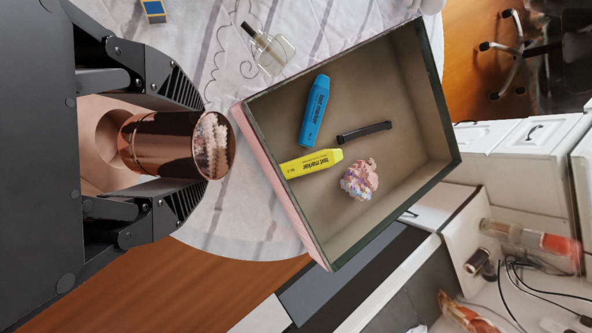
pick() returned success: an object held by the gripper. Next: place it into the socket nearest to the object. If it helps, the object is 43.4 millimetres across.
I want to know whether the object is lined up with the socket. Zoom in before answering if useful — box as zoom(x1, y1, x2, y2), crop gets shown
zoom(0, 50, 270, 320)
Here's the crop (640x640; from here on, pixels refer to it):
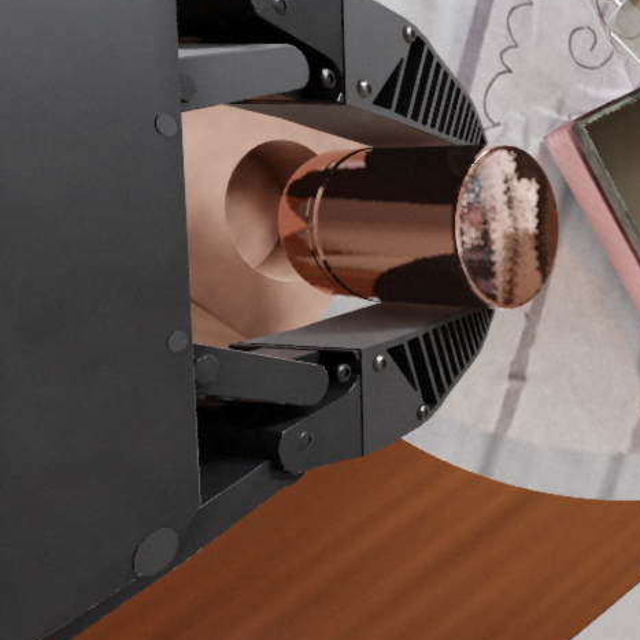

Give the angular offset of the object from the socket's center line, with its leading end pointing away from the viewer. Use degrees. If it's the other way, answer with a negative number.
11

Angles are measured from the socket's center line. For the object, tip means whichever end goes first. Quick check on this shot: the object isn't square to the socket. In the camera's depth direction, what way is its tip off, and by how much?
Away from the camera, 11°

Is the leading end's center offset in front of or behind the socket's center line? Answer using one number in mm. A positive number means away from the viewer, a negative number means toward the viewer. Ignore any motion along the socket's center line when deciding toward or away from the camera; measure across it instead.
-14

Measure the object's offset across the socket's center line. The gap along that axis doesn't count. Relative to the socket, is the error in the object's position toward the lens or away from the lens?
Toward the lens

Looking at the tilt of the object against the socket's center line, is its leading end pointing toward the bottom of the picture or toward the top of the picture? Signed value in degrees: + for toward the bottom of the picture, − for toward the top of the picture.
1
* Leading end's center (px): x=349, y=224
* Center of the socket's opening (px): x=291, y=211
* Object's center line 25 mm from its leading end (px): x=417, y=226
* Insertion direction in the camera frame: [-0.99, -0.05, 0.13]
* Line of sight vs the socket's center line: 47 degrees
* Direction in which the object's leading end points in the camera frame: [-0.95, -0.04, 0.32]

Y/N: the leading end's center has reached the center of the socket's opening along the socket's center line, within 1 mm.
No
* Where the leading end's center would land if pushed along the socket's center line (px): x=252, y=220
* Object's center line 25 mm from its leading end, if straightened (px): x=429, y=228
